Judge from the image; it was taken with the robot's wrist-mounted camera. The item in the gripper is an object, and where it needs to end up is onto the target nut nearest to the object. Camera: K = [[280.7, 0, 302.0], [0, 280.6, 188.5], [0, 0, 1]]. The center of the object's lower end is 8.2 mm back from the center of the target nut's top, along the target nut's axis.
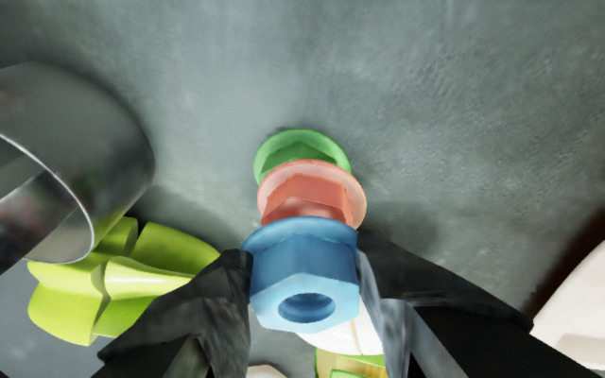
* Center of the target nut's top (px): (305, 233)
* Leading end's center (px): (303, 261)
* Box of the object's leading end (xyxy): [237, 213, 369, 296]
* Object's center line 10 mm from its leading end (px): (306, 296)
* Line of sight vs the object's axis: 53 degrees
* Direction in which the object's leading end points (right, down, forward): [-0.05, -0.62, 0.78]
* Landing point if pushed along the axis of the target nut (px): (307, 237)

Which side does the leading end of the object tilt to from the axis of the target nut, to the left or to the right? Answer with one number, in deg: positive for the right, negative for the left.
-10

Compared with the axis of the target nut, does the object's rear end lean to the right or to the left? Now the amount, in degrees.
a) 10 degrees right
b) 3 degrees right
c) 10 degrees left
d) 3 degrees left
a

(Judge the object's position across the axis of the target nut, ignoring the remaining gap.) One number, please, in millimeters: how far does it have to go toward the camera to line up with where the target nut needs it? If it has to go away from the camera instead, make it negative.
+2 mm

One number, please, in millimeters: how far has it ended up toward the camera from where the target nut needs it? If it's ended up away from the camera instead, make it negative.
-2 mm
